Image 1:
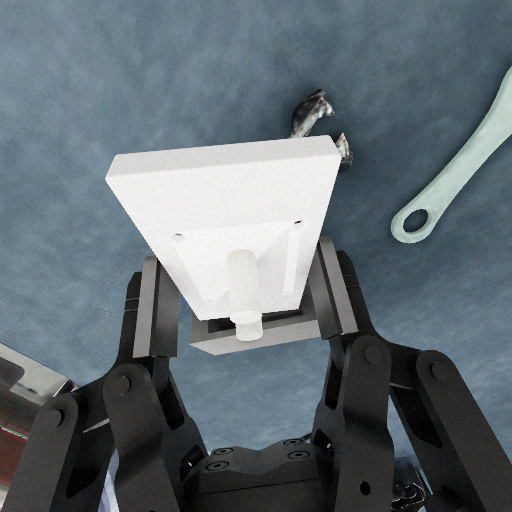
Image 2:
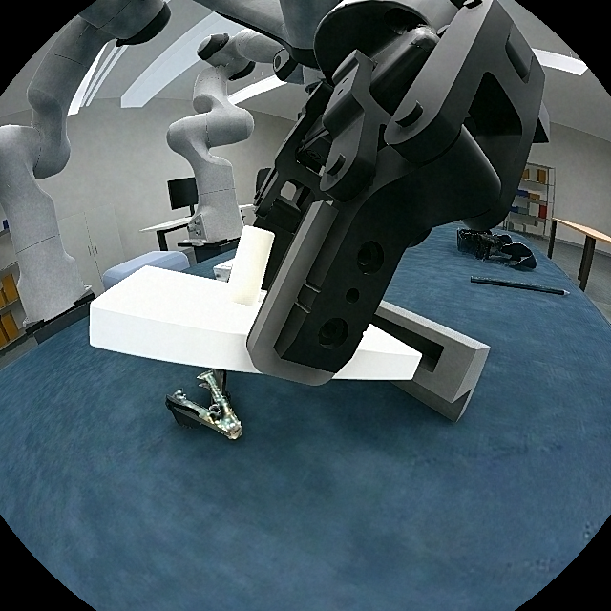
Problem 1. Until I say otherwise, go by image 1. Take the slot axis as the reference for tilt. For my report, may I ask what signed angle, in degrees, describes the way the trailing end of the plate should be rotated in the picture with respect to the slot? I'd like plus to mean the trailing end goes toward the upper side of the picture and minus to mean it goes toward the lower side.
-2°
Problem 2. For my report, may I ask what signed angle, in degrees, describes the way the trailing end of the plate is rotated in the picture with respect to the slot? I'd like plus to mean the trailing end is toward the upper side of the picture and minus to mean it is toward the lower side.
+2°
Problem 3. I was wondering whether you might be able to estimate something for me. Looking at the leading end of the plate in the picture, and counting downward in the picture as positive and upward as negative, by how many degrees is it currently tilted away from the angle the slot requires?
+2°
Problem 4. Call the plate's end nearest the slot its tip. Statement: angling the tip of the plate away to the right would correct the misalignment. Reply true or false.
true
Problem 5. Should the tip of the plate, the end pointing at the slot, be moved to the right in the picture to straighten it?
Yes
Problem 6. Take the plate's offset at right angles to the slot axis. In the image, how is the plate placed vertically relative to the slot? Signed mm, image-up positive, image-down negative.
+3 mm
